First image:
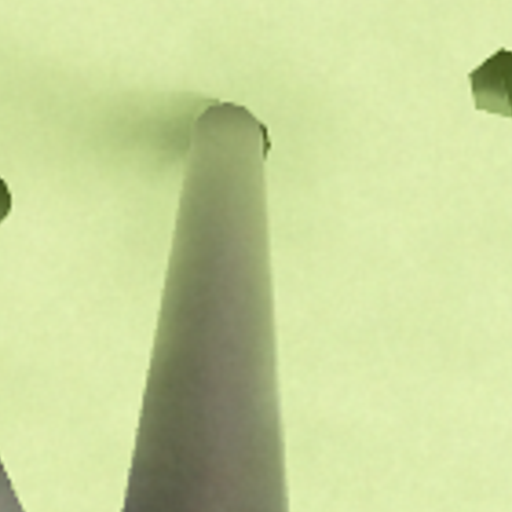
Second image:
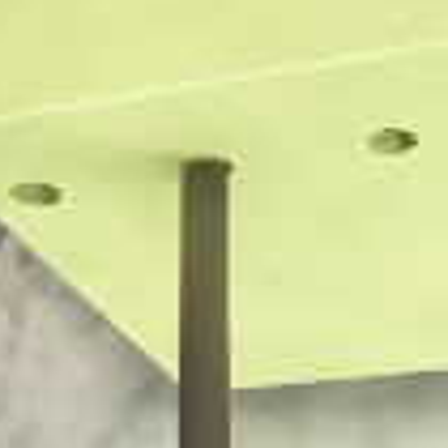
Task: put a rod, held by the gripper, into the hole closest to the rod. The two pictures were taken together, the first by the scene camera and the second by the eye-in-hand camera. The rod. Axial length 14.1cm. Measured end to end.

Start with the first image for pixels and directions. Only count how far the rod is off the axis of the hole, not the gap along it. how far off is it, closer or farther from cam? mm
closer, 2 mm
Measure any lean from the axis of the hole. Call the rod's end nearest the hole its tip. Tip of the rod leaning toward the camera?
No
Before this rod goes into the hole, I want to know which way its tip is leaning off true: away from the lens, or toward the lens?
Away from the lens
